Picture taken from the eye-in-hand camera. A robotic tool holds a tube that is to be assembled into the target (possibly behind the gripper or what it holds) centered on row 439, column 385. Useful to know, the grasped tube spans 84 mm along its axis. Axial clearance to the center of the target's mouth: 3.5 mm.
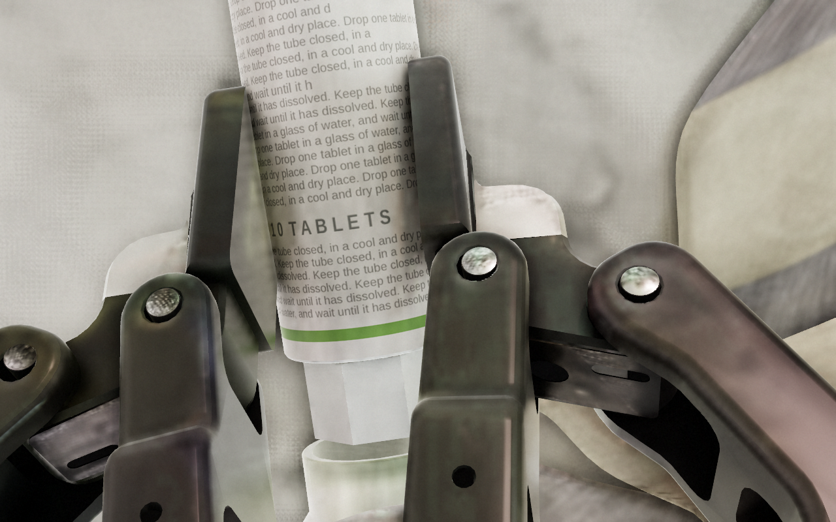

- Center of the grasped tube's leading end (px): x=382, y=421
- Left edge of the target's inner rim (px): x=311, y=451
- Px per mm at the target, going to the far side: 1.3
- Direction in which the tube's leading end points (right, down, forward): [0.14, 0.98, 0.13]
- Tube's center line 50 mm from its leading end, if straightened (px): x=338, y=122
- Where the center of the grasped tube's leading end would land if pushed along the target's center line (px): x=385, y=442
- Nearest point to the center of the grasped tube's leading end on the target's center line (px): x=382, y=418

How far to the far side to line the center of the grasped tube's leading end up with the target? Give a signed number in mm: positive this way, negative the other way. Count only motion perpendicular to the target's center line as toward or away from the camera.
2.4

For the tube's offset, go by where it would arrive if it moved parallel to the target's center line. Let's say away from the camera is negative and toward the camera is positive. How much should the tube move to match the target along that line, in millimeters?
-2.4 mm

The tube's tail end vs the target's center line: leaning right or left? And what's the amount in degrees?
0°

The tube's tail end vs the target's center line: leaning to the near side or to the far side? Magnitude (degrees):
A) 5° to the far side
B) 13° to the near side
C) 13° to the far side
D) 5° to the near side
D

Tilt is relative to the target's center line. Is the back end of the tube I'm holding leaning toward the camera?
Yes.
